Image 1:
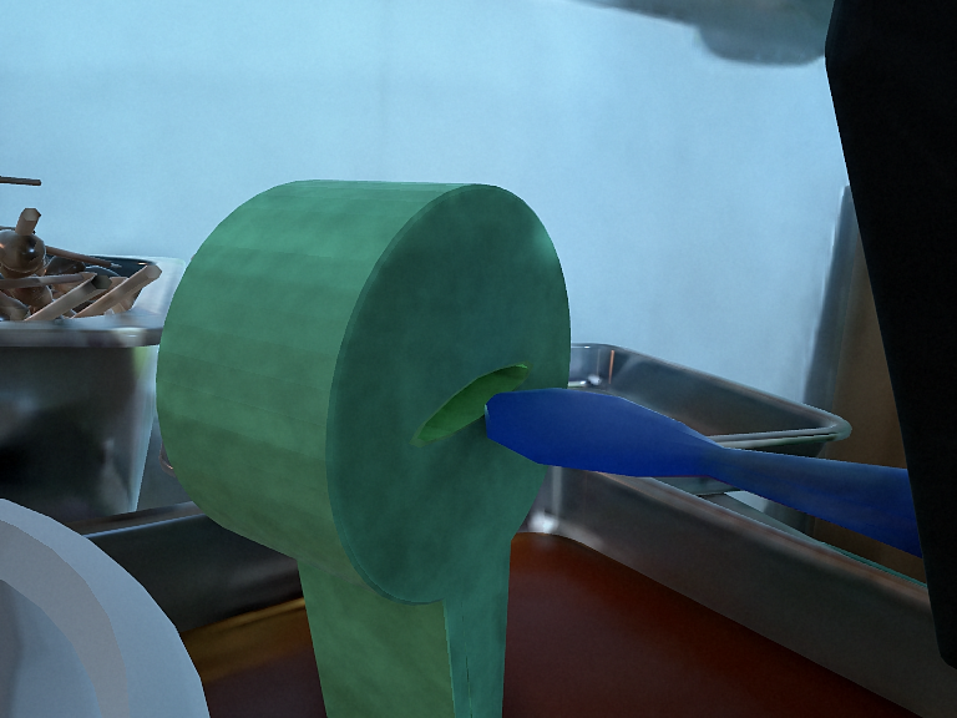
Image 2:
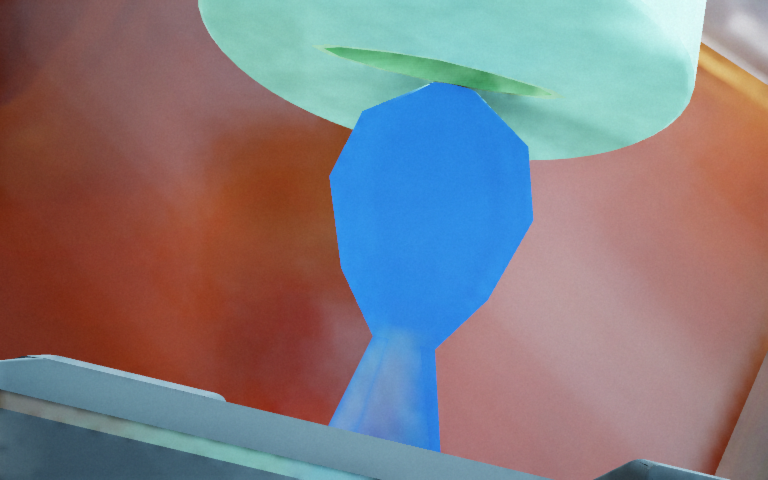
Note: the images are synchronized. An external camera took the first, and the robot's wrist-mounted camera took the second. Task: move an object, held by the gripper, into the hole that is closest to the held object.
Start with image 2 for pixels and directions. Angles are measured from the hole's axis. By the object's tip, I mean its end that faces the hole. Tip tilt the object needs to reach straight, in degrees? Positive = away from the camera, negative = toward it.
+2°
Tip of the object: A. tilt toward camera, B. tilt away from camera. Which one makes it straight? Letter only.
B
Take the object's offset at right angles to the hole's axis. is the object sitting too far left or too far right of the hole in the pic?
too far right
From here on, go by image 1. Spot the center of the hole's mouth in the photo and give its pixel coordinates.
(478, 398)
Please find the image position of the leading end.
(495, 402)
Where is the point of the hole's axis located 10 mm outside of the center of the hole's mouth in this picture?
(523, 407)
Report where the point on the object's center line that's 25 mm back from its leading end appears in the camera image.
(613, 433)
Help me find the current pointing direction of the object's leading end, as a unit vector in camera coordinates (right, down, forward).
[-0.83, -0.19, 0.52]
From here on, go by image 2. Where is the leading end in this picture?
(454, 88)
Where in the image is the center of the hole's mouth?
(437, 71)
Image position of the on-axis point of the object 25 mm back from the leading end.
(423, 232)
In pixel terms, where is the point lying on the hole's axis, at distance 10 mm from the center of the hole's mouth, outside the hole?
(426, 126)
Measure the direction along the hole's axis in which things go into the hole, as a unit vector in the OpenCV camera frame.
[0.21, -0.95, 0.22]
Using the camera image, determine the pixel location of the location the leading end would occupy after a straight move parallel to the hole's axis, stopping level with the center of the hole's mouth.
(456, 79)
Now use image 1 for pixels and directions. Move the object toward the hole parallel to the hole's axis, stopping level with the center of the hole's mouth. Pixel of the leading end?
(488, 400)
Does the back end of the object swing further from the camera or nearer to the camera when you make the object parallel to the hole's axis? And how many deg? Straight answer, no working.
1° nearer
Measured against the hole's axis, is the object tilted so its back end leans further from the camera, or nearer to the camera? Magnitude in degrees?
1° further
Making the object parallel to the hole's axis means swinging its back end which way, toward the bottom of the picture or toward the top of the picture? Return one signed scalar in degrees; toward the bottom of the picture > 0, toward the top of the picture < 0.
-2
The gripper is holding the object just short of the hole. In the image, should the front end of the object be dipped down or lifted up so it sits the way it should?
down
